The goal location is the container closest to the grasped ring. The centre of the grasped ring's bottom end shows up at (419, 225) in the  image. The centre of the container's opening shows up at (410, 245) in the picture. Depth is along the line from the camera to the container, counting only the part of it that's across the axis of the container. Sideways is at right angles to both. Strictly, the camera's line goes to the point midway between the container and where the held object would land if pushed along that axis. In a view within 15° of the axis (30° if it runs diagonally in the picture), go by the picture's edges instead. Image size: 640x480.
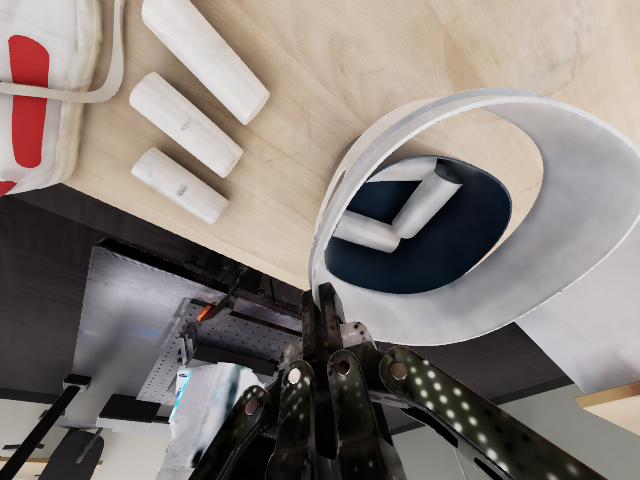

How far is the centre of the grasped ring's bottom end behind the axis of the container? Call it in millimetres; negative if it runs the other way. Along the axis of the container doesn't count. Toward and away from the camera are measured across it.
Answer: -32.3
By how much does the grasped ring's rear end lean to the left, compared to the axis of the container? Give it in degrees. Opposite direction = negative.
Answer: -0.9
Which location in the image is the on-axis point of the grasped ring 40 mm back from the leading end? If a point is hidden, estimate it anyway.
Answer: (455, 271)
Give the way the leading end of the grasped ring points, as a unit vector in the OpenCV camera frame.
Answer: [-0.04, -0.59, 0.81]
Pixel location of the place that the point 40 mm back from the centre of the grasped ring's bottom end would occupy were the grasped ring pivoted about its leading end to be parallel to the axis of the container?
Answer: (454, 272)
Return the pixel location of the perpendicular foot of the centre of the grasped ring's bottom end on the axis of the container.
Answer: (421, 263)
